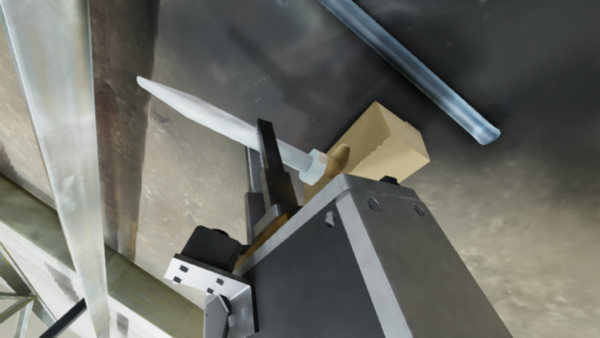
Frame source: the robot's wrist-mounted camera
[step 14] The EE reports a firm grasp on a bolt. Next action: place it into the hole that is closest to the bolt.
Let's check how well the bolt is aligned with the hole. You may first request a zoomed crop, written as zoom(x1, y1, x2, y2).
zoom(160, 80, 370, 290)
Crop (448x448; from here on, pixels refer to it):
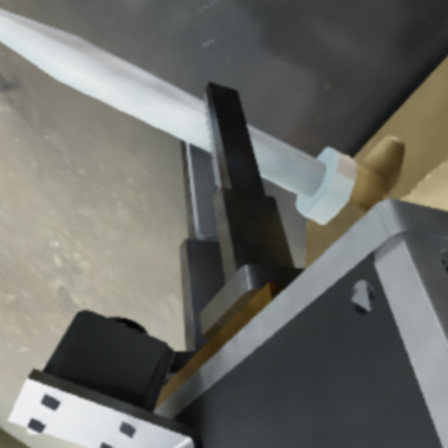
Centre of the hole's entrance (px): (375, 173)
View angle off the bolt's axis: 65.9°
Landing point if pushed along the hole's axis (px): (359, 203)
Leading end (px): (337, 191)
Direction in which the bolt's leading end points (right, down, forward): [0.85, 0.41, 0.33]
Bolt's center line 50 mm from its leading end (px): (238, 142)
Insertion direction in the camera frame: [0.85, 0.43, 0.32]

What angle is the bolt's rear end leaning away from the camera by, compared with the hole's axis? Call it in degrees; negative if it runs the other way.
-0.9

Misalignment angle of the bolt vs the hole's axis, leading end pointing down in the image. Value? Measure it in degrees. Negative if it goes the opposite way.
-1.1
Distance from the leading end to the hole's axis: 15.2 mm
